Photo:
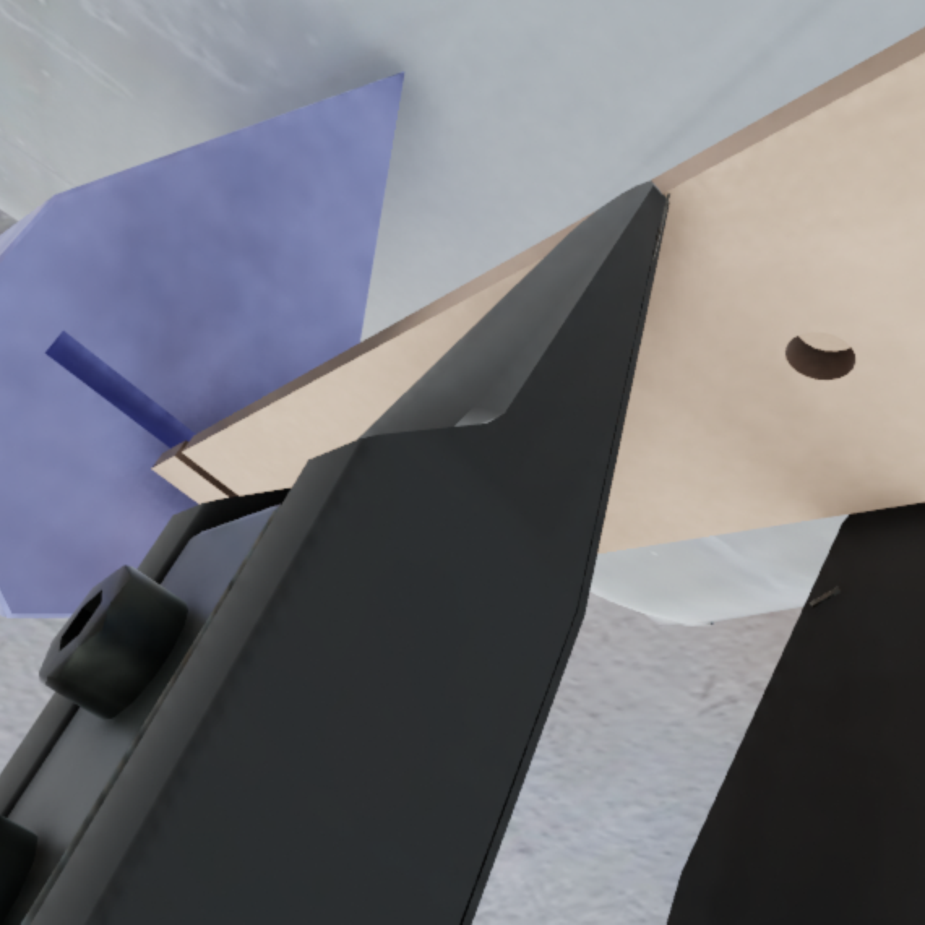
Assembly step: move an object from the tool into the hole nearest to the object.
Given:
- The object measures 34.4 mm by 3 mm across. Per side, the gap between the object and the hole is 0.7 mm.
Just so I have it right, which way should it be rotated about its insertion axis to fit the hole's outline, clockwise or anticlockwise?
Anticlockwise
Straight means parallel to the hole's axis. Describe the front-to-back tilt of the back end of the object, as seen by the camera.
Leaning toward the camera
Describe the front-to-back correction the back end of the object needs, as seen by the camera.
Leaning away from the camera
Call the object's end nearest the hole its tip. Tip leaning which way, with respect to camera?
Away from the camera.
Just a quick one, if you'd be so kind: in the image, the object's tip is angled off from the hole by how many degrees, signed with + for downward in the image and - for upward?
+9.4°
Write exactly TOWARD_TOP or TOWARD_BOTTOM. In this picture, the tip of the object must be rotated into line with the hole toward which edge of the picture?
TOWARD_TOP
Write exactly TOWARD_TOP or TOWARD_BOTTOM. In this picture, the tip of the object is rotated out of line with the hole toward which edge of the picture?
TOWARD_BOTTOM
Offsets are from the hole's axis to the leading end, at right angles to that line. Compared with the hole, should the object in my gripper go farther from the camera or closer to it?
It should go closer to the camera.
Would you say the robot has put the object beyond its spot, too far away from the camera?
Yes
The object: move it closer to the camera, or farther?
Closer
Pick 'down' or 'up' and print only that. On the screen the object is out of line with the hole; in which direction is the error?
down
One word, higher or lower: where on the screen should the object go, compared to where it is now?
higher
